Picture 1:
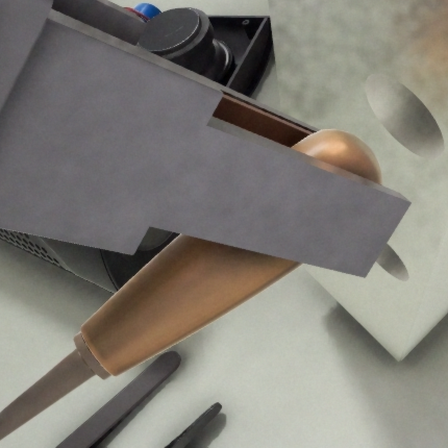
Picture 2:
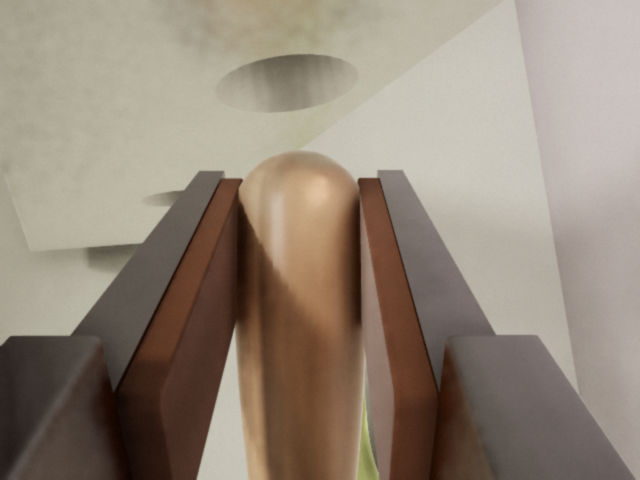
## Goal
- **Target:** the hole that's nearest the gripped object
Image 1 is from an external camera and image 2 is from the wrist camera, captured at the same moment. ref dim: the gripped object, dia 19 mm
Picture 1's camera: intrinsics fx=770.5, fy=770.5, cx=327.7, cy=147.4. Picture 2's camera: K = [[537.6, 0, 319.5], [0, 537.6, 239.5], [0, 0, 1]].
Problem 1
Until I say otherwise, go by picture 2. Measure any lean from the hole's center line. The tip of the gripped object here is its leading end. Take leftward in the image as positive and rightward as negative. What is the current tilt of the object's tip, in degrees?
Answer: -7°
